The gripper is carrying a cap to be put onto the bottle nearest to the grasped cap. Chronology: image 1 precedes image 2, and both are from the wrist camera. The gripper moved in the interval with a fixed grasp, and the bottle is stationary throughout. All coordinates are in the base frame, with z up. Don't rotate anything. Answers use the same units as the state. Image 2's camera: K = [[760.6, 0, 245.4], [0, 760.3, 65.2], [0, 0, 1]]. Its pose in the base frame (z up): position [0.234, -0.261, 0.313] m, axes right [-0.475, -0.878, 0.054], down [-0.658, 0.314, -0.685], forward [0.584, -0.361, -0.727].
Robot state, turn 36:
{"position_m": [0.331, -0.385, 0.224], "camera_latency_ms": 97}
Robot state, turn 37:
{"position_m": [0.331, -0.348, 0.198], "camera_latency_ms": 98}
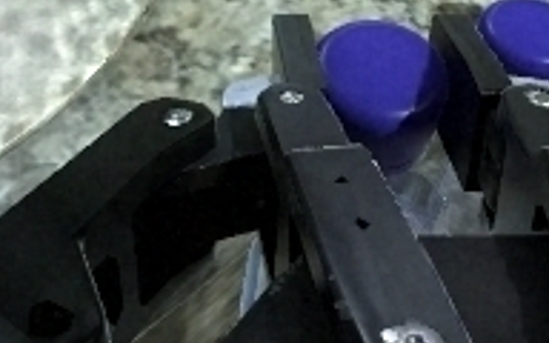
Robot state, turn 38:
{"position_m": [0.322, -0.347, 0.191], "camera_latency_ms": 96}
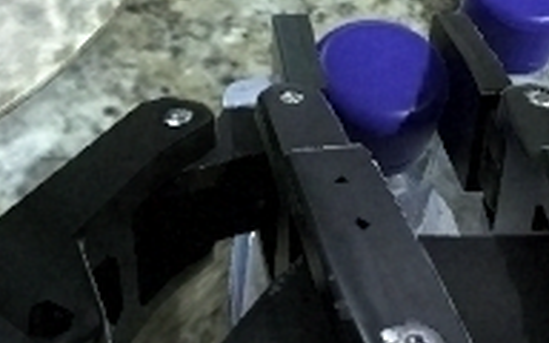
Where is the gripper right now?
[0.322, -0.347, 0.191]

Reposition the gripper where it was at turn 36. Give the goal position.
[0.331, -0.385, 0.224]
